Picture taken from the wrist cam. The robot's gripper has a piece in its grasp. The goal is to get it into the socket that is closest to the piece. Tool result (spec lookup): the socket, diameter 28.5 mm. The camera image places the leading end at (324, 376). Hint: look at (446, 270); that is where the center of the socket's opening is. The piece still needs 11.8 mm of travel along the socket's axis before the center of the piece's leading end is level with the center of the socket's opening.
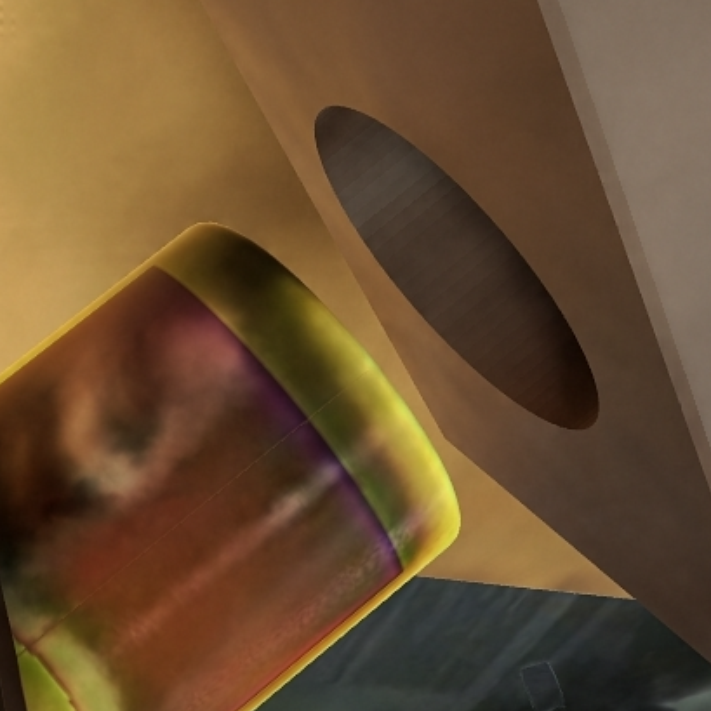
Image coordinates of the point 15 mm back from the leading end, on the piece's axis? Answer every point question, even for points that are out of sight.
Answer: (149, 517)

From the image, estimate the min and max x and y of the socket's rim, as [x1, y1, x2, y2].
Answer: [314, 105, 597, 429]

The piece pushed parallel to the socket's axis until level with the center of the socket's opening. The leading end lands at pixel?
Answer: (461, 266)

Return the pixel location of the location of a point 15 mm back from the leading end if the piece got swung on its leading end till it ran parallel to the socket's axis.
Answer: (149, 517)

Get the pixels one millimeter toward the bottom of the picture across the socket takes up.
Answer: 14.4

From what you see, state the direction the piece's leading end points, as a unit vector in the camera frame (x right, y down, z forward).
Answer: [0.78, -0.61, 0.11]

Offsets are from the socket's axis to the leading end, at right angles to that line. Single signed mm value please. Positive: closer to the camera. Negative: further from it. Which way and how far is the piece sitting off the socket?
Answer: 3

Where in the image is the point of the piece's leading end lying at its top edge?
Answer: (198, 223)

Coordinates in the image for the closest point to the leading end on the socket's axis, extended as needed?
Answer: (315, 375)

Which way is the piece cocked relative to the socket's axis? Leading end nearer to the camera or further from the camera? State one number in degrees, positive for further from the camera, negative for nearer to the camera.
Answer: 5

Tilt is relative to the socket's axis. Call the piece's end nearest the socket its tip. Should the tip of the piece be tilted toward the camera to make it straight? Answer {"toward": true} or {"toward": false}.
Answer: {"toward": true}

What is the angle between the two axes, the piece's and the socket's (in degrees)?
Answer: 5
